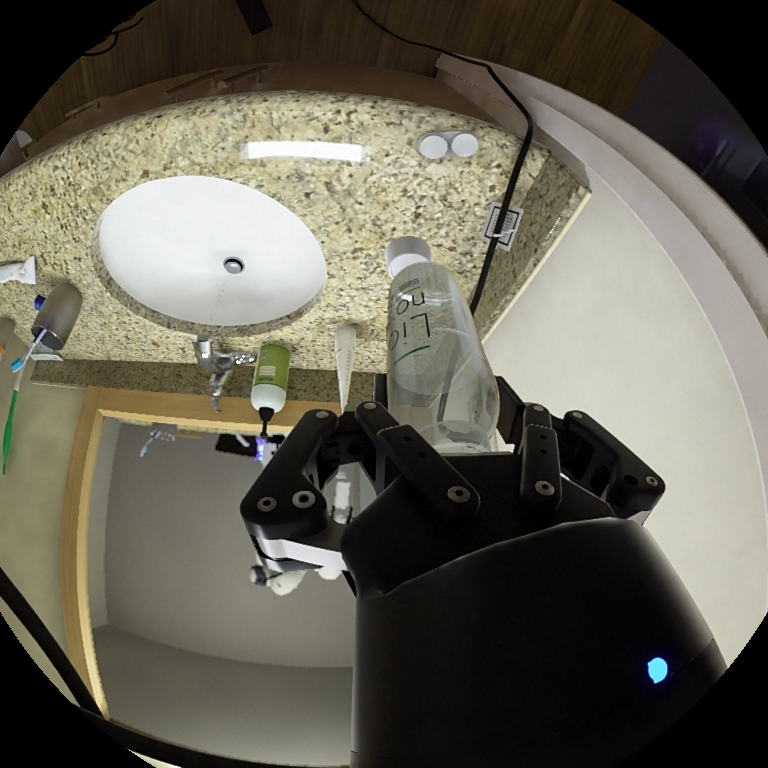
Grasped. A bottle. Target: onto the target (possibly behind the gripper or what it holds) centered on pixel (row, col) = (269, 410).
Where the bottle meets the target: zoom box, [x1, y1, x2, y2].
[330, 220, 560, 450]
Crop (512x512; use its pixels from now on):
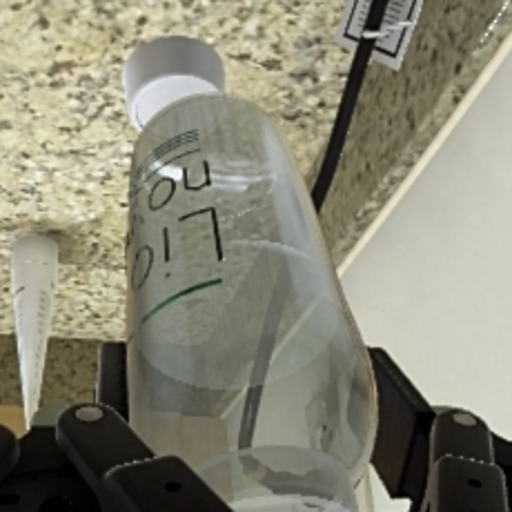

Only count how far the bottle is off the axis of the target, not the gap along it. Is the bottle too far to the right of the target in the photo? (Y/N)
Y

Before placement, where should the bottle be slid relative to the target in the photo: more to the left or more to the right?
It should be slid more to the left.

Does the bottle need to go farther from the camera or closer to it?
Closer to the camera, by 16.4 mm.

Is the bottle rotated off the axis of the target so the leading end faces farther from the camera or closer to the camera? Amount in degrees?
farther, 15°
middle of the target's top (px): [178, 111]
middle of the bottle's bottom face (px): [211, 159]
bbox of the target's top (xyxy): [130, 74, 226, 144]
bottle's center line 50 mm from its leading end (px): [226, 249]
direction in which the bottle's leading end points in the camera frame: [0.01, -0.75, 0.66]
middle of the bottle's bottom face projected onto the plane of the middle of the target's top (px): [208, 140]
